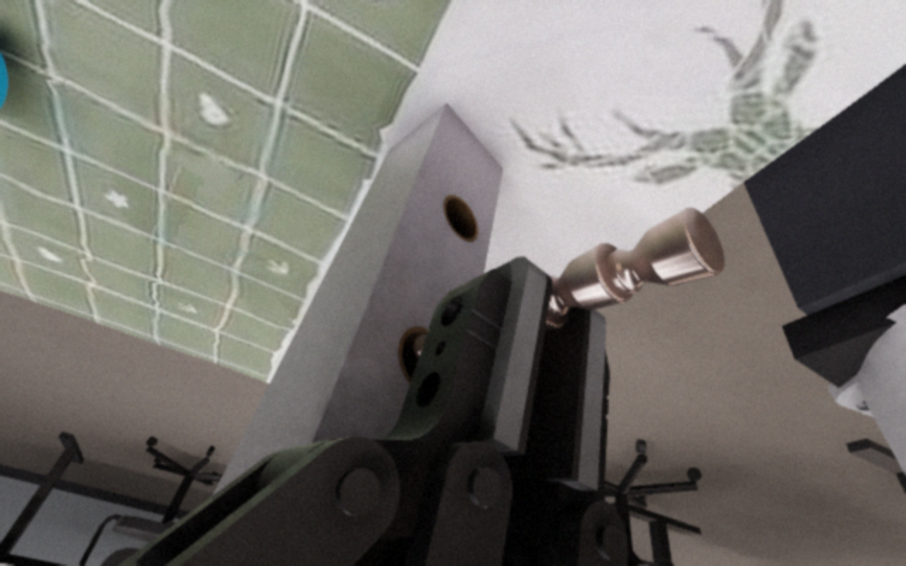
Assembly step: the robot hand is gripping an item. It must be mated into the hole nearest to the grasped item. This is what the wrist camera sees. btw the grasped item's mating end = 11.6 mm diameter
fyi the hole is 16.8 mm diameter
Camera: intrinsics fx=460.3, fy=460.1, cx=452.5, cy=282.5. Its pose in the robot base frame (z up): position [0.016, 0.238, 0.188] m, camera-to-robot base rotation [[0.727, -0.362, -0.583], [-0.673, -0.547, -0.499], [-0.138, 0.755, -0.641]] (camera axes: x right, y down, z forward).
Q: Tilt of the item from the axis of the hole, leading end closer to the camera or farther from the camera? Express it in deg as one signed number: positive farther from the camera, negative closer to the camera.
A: 12
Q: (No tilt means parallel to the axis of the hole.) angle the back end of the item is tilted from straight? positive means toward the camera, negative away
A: +12°
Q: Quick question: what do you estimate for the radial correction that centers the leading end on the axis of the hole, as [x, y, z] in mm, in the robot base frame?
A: [0.0, -2.0, 1.7]
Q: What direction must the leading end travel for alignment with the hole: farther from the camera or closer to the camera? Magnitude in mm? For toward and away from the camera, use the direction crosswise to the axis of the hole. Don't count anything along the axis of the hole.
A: 0 mm
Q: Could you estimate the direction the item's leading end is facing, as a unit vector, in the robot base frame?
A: [-0.98, -0.14, -0.14]
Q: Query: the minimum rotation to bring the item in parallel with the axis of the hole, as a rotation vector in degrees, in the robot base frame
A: [0, 8, -9]
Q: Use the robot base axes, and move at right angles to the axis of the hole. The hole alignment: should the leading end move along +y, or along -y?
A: -y
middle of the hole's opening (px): (424, 359)
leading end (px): (425, 349)
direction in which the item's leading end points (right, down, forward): [-0.60, 0.33, 0.73]
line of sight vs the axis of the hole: 48°
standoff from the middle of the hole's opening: 2 mm
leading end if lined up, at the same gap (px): (428, 358)
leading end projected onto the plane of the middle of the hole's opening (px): (420, 351)
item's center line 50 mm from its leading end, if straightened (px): (582, 287)
